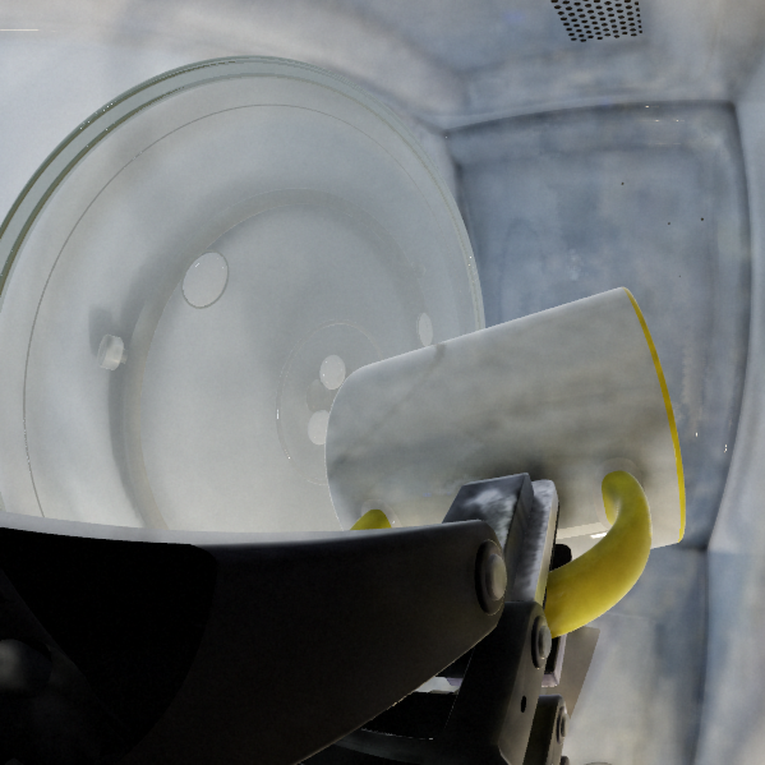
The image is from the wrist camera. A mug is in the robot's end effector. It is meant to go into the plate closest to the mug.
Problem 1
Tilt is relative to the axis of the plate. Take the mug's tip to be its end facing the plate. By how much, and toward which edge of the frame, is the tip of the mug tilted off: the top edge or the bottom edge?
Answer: 18.8° toward the bottom edge
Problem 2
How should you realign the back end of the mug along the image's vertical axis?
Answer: Tilt it down
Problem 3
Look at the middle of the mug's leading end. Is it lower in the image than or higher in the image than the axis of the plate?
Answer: Lower
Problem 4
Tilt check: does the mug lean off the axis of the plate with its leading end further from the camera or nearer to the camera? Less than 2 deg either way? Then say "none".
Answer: none
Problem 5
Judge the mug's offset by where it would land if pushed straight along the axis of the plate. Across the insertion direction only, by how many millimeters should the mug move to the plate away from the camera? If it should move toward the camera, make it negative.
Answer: -6.8 mm
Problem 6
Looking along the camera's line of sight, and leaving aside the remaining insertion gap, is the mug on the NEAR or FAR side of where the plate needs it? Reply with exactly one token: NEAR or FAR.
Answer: FAR
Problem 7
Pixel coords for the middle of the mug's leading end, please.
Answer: [392, 469]
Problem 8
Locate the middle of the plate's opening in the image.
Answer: [357, 406]
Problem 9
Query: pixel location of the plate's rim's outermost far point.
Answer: [474, 439]
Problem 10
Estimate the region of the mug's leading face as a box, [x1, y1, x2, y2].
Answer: [321, 367, 439, 573]
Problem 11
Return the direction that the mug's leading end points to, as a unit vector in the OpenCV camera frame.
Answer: [-0.86, 0.26, 0.43]
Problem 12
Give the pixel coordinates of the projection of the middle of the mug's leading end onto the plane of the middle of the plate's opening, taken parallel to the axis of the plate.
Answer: [357, 460]
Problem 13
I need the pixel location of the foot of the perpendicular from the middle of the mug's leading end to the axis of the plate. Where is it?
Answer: [392, 412]
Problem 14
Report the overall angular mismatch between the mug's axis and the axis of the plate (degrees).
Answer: 18.8
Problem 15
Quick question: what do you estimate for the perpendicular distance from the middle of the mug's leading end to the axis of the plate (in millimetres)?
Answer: 22.2
